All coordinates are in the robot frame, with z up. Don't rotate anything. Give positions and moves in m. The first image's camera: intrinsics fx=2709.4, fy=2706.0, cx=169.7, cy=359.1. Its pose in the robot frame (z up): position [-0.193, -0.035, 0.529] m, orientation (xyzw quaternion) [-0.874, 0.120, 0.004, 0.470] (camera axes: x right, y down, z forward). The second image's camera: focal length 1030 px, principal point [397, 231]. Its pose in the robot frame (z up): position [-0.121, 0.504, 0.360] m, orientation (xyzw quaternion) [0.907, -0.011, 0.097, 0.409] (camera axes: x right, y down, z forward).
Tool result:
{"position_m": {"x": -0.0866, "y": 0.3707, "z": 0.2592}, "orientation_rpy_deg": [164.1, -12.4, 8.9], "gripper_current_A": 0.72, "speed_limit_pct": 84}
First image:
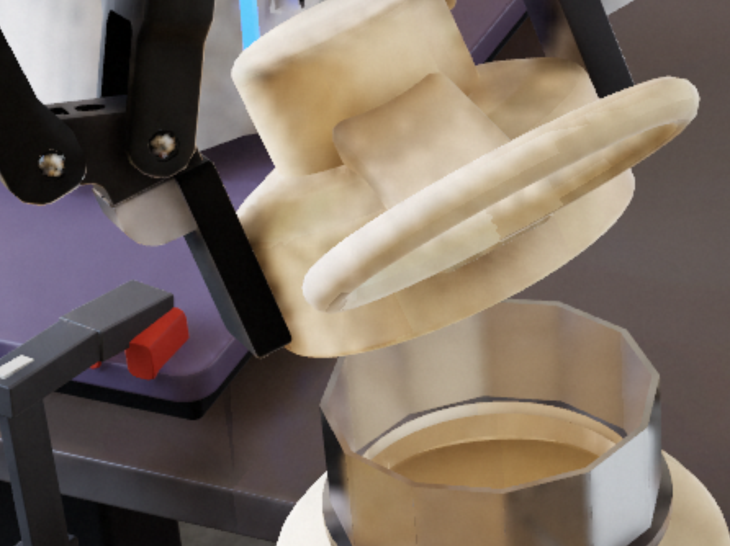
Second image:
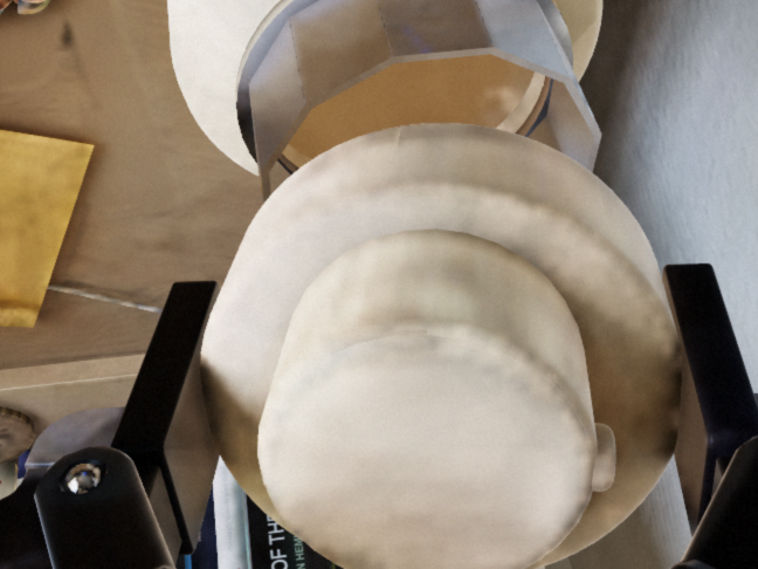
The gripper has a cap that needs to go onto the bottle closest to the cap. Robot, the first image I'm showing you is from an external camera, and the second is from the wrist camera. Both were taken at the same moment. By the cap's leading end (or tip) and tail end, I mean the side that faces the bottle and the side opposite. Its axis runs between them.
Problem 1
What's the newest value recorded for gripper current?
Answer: 0.72 A
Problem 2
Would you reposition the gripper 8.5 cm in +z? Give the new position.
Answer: {"x": -0.0866, "y": 0.3707, "z": 0.3442}
